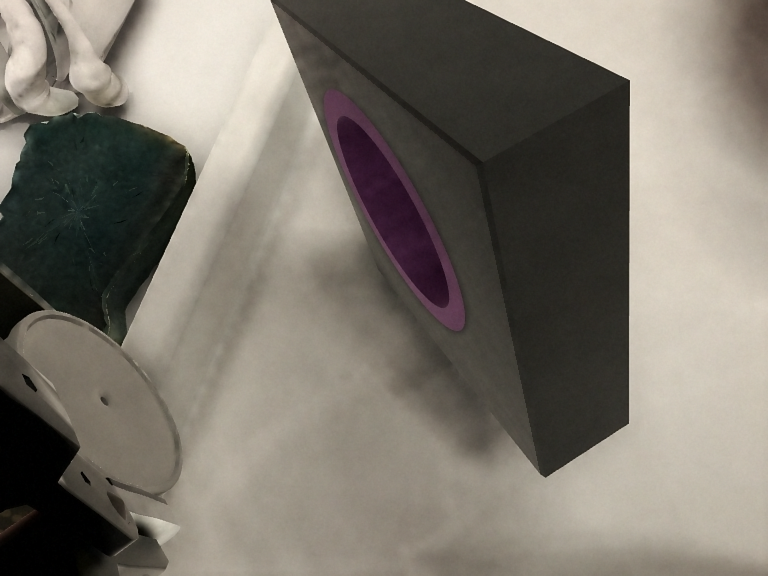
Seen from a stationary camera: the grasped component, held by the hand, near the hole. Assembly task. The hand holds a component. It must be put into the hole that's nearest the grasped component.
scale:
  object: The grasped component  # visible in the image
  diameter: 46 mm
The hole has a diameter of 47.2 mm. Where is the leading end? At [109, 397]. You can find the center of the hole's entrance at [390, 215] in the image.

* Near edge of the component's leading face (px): [57, 432]
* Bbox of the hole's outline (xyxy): [337, 116, 448, 307]
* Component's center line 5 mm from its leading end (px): [90, 411]
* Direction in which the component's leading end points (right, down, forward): [0.80, -0.59, -0.03]
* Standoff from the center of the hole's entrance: 70.8 mm
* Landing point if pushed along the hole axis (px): [399, 233]

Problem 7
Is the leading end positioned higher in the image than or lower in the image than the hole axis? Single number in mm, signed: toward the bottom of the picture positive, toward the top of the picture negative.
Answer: 4.5

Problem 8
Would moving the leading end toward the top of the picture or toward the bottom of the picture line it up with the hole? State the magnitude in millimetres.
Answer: Up, 4.5 mm

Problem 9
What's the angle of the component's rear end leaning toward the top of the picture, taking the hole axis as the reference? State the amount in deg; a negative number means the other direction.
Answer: -7

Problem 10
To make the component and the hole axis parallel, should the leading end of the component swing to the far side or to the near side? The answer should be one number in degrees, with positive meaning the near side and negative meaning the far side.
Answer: -9

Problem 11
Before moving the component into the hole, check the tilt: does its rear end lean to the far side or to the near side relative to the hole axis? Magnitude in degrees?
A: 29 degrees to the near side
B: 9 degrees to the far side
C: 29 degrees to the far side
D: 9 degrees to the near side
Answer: B
